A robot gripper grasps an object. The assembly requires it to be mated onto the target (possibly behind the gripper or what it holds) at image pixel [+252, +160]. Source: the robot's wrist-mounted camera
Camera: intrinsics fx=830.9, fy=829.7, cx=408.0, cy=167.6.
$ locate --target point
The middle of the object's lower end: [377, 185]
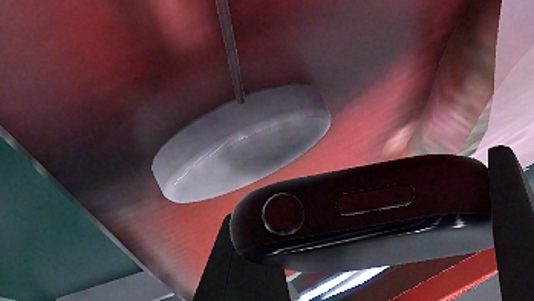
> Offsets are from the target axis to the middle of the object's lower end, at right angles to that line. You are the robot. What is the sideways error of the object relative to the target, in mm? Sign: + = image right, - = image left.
+16.5 mm
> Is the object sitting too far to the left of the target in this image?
No
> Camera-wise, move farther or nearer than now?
Nearer
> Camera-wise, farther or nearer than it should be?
Farther
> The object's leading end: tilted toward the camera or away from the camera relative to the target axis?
away
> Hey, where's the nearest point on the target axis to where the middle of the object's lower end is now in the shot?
[285, 226]
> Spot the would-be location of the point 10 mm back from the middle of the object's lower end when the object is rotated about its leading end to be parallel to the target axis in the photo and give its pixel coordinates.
[405, 237]
